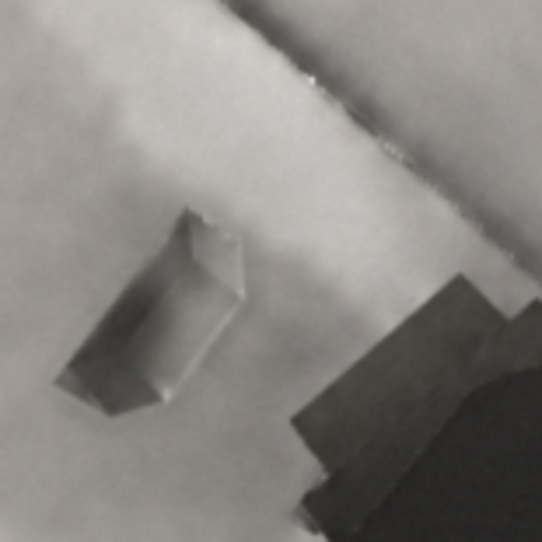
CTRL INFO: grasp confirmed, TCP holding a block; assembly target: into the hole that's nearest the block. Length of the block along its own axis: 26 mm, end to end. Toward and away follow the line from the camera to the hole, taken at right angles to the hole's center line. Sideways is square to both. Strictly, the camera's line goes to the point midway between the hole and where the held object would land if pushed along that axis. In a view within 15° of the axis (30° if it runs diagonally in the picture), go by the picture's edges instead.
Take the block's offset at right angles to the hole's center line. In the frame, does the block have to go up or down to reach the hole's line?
It has to go down in the frame.
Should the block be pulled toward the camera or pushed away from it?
pulled
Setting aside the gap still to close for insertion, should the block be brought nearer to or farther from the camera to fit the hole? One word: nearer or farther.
nearer
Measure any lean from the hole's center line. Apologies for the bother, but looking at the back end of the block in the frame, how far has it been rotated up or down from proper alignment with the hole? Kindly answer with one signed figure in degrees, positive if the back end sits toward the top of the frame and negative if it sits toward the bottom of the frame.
-8°
